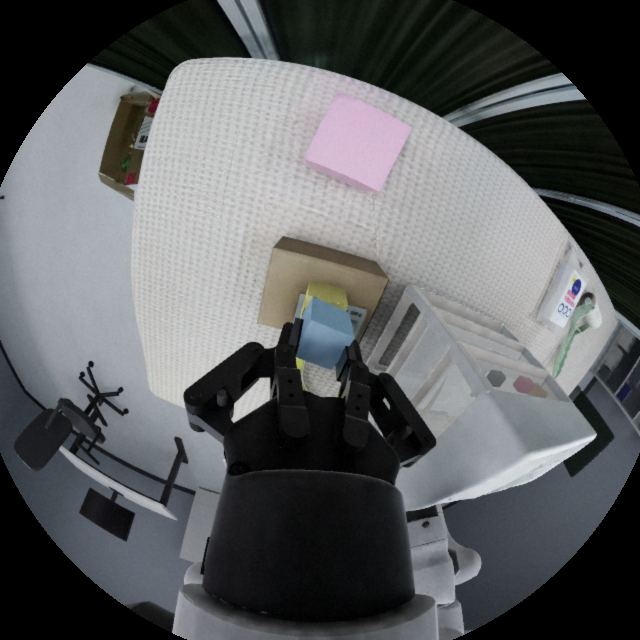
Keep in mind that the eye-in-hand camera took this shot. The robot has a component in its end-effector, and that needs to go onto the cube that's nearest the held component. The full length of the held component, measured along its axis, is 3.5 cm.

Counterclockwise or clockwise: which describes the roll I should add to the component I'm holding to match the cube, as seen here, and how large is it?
Counterclockwise, 10.3°.
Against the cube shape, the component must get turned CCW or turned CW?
CCW
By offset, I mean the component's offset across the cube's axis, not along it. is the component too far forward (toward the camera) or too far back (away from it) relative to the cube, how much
too far forward, 2 mm
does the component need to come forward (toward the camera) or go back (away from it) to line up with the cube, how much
back, 2 mm
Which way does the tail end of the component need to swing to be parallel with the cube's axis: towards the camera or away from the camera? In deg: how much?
Towards, 1.4°
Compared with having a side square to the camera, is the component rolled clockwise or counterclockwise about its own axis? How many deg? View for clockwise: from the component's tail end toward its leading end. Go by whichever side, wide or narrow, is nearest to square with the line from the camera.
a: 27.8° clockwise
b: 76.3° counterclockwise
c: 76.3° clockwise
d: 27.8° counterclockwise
a
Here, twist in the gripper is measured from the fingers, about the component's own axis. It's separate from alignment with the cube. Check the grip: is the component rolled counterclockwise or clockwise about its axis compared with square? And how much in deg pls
Clockwise, 10.7°
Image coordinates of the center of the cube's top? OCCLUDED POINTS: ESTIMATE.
(322, 318)
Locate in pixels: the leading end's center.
(321, 320)
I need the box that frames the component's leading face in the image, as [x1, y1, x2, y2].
[294, 295, 349, 342]
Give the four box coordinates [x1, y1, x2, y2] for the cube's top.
[297, 294, 348, 339]
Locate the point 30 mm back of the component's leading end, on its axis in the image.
(322, 342)
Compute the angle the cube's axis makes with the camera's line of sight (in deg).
29.8°
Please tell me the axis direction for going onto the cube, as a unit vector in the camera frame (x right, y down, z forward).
[0.00, -0.50, 0.86]
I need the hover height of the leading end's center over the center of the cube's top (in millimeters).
9 mm
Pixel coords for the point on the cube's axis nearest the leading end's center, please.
(322, 323)
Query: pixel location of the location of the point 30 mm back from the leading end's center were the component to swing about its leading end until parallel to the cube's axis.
(321, 342)
